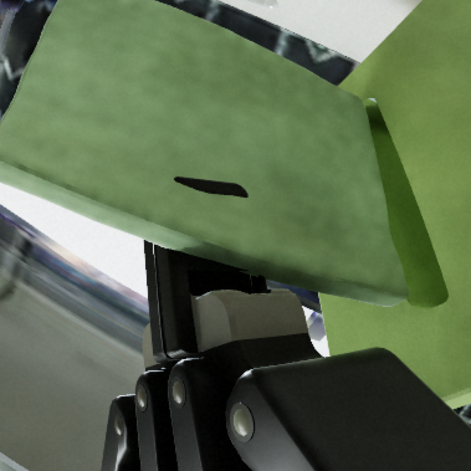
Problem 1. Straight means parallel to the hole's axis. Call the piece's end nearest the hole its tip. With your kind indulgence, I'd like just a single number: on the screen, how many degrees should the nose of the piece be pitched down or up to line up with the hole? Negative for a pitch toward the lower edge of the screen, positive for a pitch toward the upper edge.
+2°

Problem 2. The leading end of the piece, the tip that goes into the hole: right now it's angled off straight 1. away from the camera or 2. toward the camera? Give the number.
2

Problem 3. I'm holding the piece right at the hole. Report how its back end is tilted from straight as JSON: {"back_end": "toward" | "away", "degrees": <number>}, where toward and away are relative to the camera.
{"back_end": "away", "degrees": 8}

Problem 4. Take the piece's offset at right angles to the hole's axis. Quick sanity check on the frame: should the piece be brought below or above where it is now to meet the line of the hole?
Above
